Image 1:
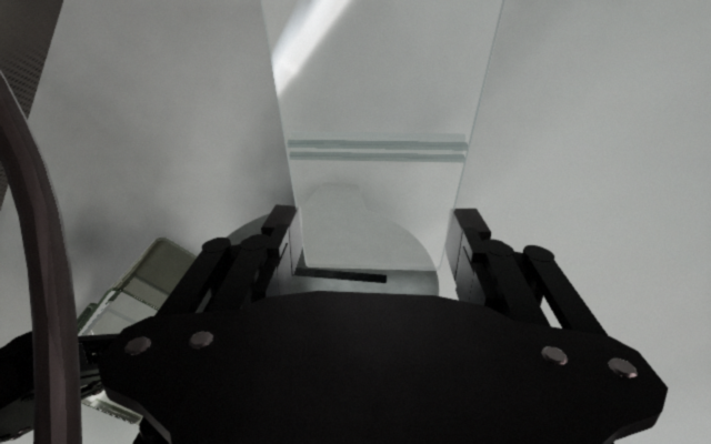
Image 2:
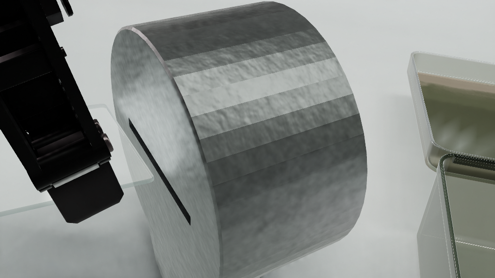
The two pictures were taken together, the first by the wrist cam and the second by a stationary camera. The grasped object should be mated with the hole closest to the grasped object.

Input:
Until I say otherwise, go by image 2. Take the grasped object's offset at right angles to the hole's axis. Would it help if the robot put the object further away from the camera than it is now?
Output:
No
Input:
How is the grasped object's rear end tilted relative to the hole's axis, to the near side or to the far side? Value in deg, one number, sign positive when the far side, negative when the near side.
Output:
-5
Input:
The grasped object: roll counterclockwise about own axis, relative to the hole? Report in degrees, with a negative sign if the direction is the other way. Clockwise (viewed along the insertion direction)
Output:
+4
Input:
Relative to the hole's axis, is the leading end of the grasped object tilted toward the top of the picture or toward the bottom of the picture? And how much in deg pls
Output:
Down, 5°
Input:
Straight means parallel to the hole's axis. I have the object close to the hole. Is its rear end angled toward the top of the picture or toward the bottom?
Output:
Top
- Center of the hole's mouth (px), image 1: [317, 273]
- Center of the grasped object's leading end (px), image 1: [372, 267]
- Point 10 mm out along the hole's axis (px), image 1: [315, 254]
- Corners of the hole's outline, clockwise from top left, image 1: [251, 263], [387, 275], [386, 283], [247, 271]
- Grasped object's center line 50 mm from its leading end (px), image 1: [375, 161]
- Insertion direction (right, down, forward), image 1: [-0.01, 0.78, 0.62]
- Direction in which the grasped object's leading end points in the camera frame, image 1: [0.01, 0.70, 0.72]
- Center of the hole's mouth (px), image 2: [156, 166]
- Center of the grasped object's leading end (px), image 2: [128, 138]
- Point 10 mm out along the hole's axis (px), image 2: [127, 175]
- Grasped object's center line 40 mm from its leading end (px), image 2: [7, 159]
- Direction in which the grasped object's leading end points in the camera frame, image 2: [0.84, -0.17, 0.51]
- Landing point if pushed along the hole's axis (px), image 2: [134, 136]
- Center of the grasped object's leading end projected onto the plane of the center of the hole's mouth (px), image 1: [372, 272]
